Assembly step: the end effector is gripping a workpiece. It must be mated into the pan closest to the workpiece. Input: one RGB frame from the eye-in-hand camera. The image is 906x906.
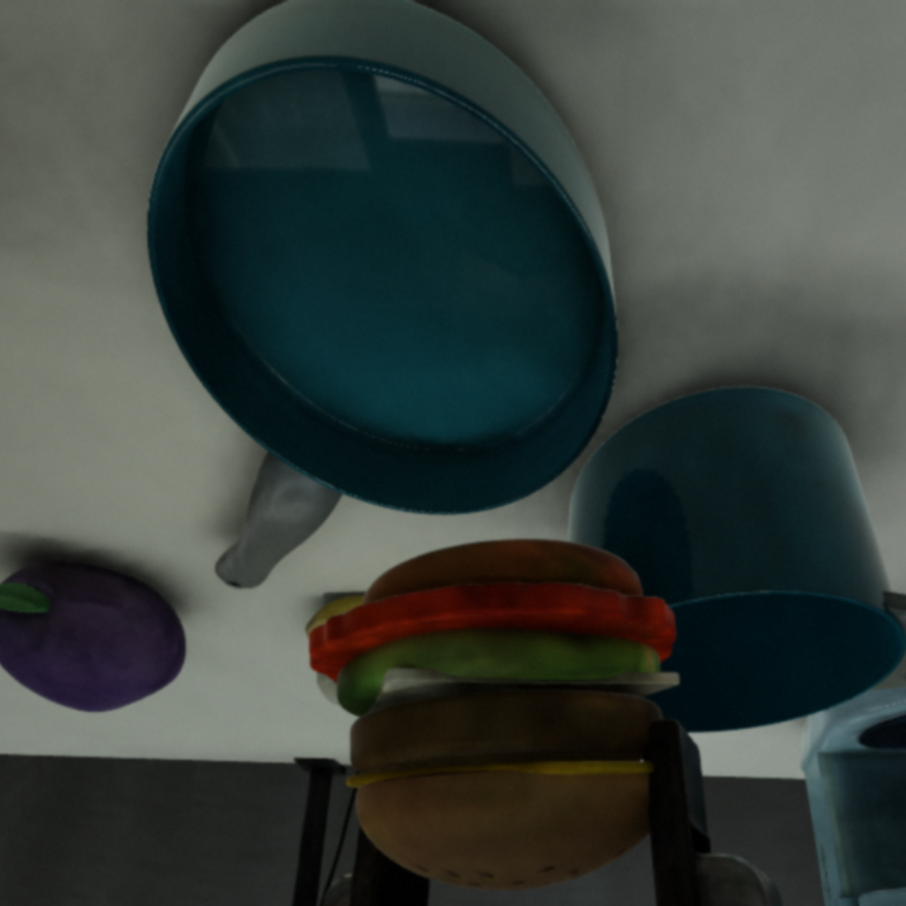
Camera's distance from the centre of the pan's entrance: 17.7 cm
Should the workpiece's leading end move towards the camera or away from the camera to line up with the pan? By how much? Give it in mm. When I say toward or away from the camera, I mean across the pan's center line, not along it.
1.1 mm towards
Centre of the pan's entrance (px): (401,365)
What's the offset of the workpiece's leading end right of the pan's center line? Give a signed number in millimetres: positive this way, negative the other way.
29.6
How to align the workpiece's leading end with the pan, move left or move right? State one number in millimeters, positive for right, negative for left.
-29.6
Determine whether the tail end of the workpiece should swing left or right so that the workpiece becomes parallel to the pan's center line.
Left
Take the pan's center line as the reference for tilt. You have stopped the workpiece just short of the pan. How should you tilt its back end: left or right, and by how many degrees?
Left, 7°
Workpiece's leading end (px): (503,595)
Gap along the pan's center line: 65.5 mm
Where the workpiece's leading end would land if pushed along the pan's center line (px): (511,390)
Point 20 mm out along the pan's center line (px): (393,423)
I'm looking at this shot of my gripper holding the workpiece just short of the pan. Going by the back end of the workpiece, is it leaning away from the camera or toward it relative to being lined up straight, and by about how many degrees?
Away from the camera, 11°
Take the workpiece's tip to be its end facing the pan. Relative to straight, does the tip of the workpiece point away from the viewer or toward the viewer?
toward
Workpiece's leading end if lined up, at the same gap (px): (372,576)
